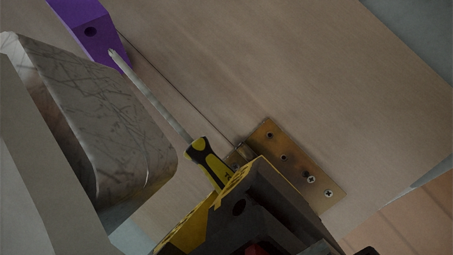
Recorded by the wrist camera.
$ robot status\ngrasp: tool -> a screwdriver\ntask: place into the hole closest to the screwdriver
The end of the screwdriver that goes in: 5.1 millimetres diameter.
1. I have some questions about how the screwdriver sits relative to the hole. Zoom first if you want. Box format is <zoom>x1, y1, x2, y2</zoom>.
<zoom>50, 20, 150, 120</zoom>
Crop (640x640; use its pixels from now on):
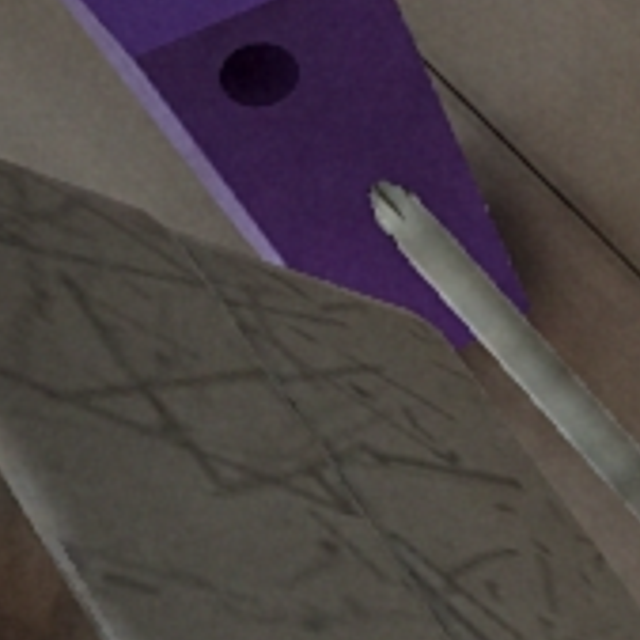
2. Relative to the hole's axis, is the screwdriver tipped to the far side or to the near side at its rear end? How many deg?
Far side, 1°
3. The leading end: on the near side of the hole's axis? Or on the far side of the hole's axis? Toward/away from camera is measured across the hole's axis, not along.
Far side
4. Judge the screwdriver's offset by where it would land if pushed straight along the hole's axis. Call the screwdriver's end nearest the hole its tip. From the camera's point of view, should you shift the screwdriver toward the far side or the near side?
The near side
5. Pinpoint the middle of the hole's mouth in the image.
(260, 75)
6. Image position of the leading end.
(375, 186)
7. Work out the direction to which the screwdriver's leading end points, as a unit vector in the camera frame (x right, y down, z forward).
[-0.67, -0.75, 0.03]
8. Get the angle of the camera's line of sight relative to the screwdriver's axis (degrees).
52°
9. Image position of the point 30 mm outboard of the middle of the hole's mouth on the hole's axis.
(433, 274)
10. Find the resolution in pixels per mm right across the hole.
9.4
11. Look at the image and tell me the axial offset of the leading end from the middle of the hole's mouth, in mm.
16 mm
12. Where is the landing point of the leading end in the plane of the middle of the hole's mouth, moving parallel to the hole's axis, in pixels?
(283, 80)
